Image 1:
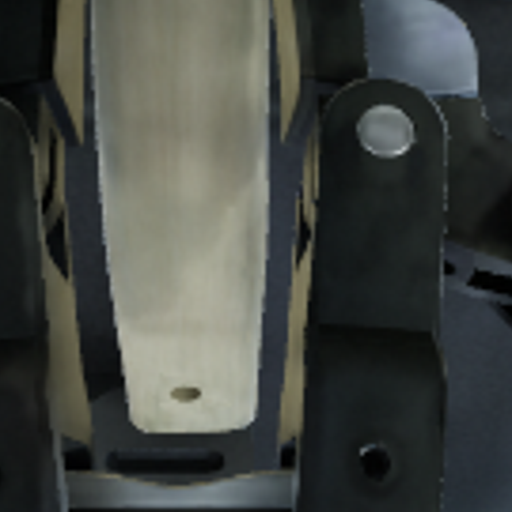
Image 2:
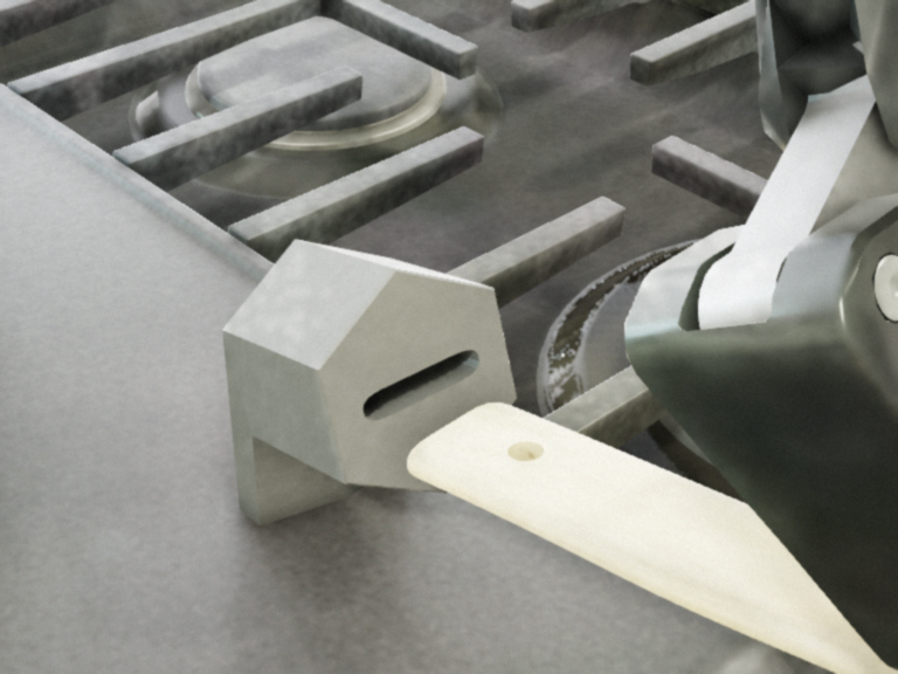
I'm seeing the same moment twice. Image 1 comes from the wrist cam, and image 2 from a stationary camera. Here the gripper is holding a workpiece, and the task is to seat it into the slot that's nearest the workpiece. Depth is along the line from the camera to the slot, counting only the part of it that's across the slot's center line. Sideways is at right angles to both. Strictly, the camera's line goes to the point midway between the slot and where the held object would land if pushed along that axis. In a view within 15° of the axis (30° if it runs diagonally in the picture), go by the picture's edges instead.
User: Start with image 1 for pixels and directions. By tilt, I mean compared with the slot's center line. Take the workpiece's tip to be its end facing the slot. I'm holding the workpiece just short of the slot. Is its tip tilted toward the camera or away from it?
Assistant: Toward the camera.
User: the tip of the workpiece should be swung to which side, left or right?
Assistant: left
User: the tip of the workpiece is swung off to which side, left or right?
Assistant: right
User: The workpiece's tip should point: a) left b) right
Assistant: a
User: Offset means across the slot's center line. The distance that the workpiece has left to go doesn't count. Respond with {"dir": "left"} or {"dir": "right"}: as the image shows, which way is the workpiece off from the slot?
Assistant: {"dir": "right"}
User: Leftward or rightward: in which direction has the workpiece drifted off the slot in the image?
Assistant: Rightward
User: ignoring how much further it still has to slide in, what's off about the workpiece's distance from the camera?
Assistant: it's too far
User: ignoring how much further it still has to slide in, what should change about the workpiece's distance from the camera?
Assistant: make it closer
